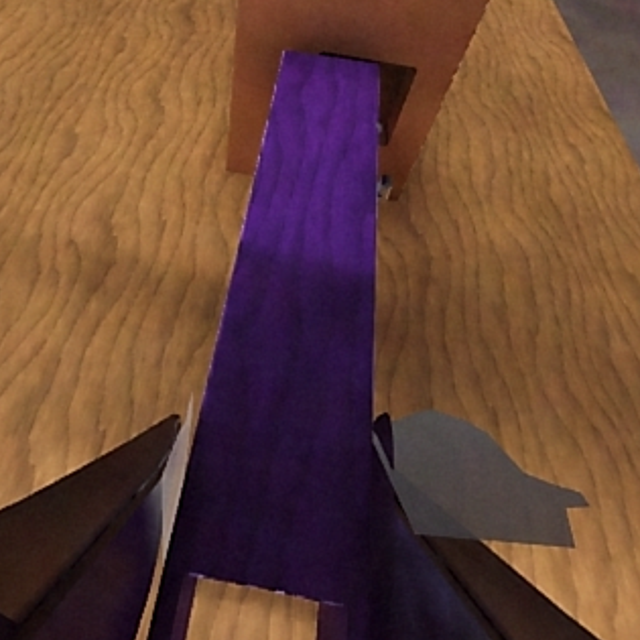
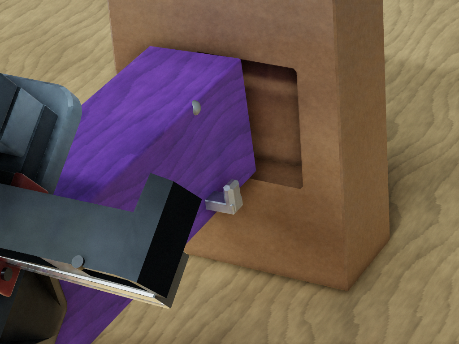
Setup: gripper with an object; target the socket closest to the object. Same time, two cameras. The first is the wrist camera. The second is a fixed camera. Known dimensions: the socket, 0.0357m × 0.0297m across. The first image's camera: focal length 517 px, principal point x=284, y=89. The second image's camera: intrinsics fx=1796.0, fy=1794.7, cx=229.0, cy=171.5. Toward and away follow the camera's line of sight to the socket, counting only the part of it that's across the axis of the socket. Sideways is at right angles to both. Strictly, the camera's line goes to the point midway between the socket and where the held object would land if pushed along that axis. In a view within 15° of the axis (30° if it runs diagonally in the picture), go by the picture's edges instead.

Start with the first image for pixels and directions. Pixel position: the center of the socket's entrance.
x=356, y=102

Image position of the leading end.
x=324, y=96

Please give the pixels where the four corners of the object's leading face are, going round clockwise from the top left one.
x=283, y=48, x=380, y=62, x=359, y=139, x=276, y=126

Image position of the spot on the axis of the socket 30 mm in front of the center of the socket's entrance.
x=354, y=174

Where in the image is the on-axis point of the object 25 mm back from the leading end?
x=316, y=159

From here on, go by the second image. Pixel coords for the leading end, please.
x=203, y=108

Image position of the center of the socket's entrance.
x=249, y=120

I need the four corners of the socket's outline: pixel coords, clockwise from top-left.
x=194, y=50, x=296, y=68, x=303, y=189, x=204, y=169

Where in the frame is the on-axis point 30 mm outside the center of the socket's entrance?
x=193, y=174

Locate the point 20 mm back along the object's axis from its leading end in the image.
x=164, y=145

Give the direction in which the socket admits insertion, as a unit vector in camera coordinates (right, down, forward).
[0.47, -0.47, 0.75]

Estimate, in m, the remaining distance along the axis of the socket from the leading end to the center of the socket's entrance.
0.0045 m

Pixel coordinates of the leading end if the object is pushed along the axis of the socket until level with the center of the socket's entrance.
x=211, y=100

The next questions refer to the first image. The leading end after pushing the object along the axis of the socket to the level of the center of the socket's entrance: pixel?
x=325, y=87

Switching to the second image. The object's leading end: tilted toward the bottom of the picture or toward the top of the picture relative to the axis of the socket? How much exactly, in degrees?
0.6 degrees up

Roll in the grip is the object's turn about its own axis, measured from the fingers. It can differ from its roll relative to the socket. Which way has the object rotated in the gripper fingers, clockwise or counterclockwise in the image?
Counterclockwise

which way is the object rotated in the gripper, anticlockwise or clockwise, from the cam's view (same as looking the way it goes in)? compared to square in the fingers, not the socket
anticlockwise

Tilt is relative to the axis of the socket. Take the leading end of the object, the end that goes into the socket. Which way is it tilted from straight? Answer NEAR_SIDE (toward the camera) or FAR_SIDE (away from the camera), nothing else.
NEAR_SIDE

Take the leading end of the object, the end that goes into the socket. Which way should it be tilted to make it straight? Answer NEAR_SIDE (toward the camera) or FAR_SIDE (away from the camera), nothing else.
FAR_SIDE

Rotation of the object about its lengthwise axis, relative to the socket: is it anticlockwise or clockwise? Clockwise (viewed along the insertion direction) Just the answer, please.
Anticlockwise

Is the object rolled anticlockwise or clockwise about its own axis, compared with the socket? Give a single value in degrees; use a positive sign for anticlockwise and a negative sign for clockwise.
2.7

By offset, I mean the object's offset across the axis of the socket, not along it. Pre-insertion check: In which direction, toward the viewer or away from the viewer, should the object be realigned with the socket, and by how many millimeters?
Toward the viewer, 4.6 mm

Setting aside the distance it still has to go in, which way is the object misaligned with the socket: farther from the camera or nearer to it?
Farther

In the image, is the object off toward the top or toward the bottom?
Top
